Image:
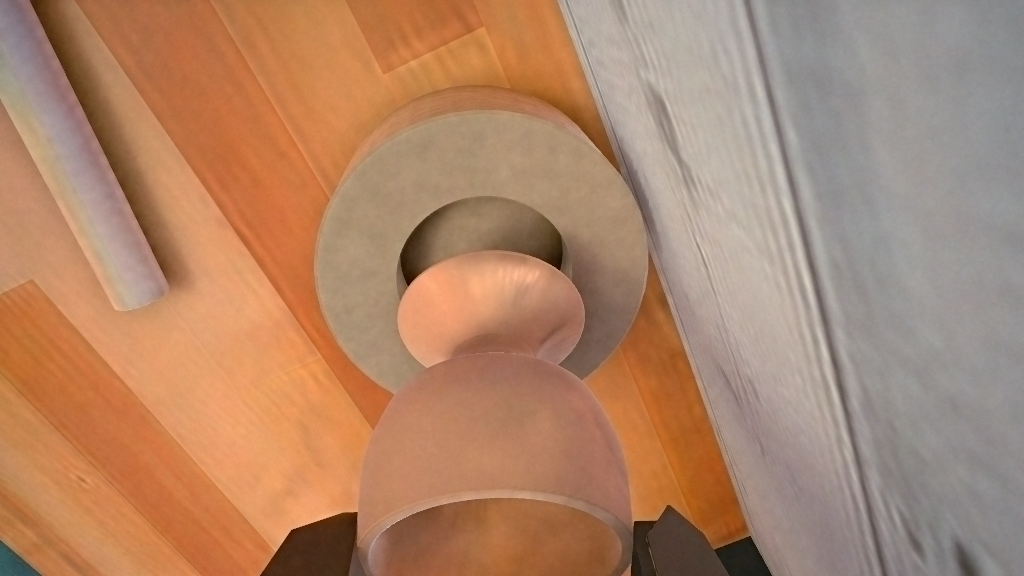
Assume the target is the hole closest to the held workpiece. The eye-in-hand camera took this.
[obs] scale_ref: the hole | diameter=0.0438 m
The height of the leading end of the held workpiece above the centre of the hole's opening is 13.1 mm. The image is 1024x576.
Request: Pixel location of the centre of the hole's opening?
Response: (485, 280)
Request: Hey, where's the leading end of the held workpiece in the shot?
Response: (491, 316)
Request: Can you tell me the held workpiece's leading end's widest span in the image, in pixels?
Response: 183
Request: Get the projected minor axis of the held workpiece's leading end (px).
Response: 129
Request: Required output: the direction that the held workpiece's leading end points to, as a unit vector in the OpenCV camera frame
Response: [-0.04, -0.68, 0.73]
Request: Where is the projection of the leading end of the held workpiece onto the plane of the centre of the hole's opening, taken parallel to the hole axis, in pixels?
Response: (488, 291)
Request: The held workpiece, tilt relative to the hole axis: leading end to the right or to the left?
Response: right
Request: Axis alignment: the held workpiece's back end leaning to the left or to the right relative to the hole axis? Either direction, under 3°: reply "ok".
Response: left
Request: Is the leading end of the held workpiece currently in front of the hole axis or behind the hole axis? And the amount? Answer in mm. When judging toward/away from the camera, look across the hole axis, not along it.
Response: 3.3 mm behind
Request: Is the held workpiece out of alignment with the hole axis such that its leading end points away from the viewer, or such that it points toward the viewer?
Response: toward
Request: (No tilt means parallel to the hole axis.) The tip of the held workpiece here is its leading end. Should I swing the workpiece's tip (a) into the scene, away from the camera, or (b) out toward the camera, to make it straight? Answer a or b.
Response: a
